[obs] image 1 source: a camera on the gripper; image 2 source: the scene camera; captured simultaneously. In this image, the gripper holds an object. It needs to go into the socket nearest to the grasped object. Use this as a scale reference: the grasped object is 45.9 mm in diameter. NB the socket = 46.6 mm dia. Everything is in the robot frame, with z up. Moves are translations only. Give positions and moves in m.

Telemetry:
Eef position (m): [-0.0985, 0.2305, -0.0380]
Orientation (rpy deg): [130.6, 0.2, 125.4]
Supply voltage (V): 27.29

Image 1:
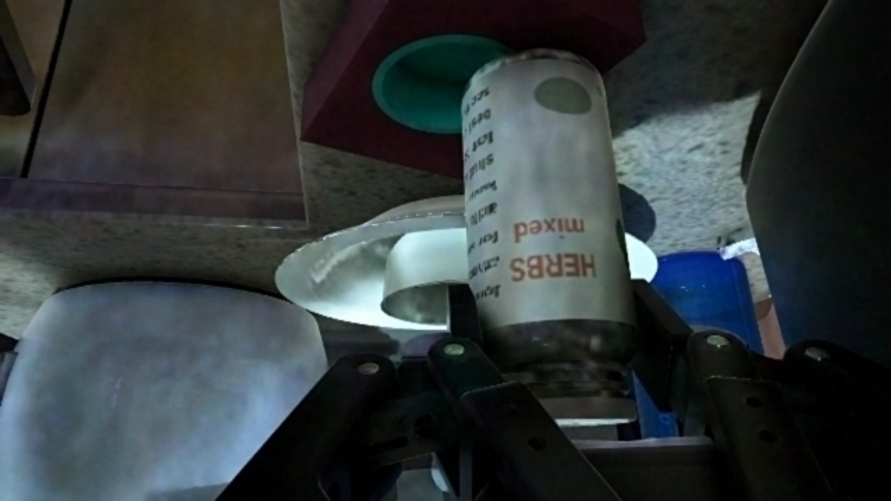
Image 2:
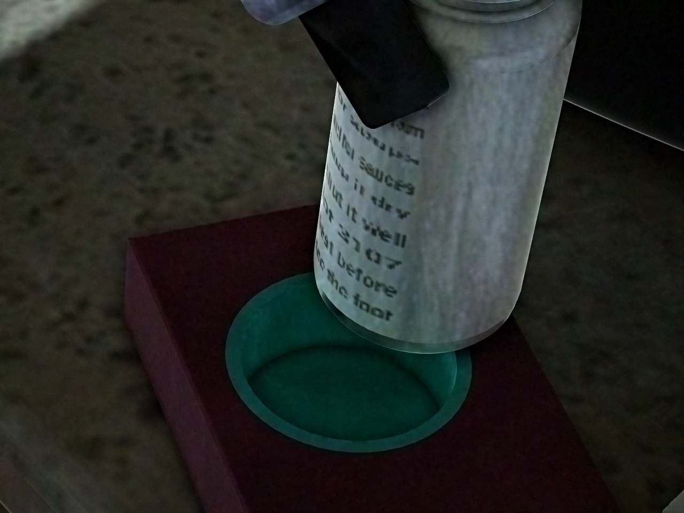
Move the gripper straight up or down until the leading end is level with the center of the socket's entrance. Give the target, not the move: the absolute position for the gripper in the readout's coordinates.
[-0.0985, 0.2305, -0.0401]
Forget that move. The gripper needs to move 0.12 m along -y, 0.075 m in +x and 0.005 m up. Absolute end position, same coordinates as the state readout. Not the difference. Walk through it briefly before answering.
Now at [-0.0985, 0.2305, -0.0380]
Move by [0.0750, -0.1200, 0.0050]
x: -0.0985 + 0.0750 = -0.0235
y: 0.2305 - 0.1200 = 0.1105
z: -0.0380 + 0.0050 = -0.0330
So: [-0.0235, 0.1105, -0.0330]
